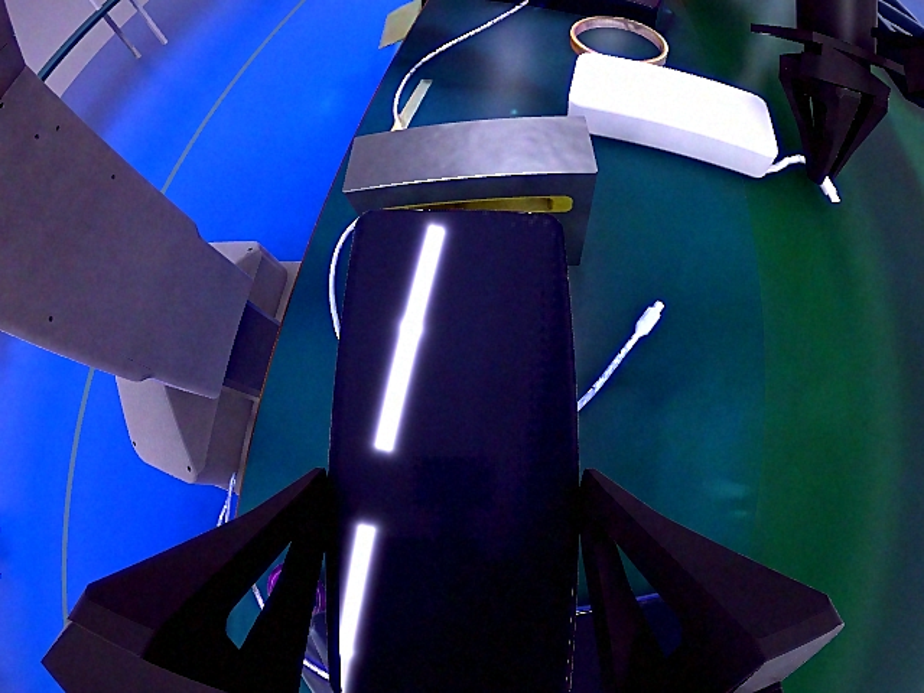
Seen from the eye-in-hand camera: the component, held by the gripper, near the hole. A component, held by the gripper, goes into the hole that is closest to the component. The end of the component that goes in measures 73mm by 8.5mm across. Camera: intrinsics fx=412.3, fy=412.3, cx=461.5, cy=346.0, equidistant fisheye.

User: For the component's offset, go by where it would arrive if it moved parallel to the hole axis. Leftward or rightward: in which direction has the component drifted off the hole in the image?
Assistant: Leftward
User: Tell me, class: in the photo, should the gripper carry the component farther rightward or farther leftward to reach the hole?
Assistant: It should carry it farther rightward.
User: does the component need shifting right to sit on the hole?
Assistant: yes
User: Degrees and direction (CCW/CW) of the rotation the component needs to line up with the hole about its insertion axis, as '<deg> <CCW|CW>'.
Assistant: 10 CCW
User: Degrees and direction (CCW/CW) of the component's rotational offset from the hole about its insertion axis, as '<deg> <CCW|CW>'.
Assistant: 10 CW
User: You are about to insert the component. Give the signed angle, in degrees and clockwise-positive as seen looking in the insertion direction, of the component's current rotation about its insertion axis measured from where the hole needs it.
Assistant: +10°
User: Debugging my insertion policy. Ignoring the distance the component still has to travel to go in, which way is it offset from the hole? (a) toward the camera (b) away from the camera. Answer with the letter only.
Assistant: a
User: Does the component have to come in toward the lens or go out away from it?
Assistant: out
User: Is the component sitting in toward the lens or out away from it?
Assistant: in
